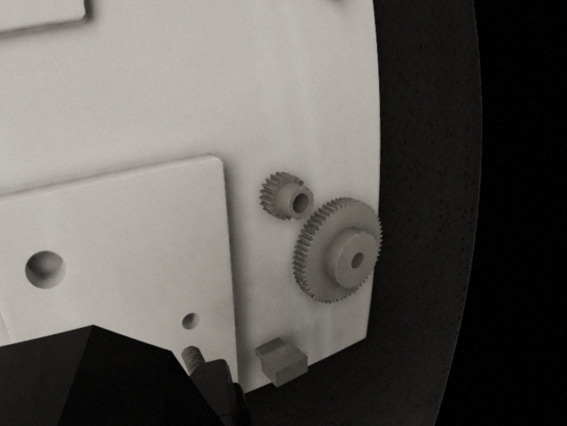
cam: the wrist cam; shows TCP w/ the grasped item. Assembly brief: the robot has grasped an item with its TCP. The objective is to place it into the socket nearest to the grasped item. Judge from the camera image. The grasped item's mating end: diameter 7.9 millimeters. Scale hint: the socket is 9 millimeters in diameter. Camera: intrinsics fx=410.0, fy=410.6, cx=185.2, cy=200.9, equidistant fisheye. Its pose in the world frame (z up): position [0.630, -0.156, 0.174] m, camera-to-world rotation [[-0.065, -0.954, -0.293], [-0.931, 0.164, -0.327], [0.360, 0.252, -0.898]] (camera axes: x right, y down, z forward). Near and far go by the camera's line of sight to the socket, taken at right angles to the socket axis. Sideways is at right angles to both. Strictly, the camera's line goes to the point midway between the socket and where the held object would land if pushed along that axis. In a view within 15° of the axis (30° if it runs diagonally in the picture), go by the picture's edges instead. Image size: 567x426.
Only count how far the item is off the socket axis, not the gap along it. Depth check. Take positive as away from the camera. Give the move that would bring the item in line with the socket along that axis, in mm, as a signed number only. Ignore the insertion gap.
+6
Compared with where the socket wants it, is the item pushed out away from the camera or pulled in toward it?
Pulled in
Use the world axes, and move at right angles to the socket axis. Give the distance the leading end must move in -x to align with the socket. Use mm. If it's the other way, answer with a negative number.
+2
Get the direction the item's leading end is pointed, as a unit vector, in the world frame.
[0.03, -0.10, -0.99]
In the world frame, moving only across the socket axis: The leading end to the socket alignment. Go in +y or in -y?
-y
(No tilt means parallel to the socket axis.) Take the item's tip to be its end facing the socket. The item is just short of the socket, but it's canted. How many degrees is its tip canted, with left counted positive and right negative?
-6°
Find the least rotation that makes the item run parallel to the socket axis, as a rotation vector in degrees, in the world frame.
[6, 1, 0]
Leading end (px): (190, 352)
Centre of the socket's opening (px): (191, 321)
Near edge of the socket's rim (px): (187, 315)
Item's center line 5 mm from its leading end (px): (193, 360)
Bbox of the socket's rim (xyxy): [182, 313, 199, 329]
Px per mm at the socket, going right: 2.1
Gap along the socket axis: 25 mm
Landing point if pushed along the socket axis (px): (170, 322)
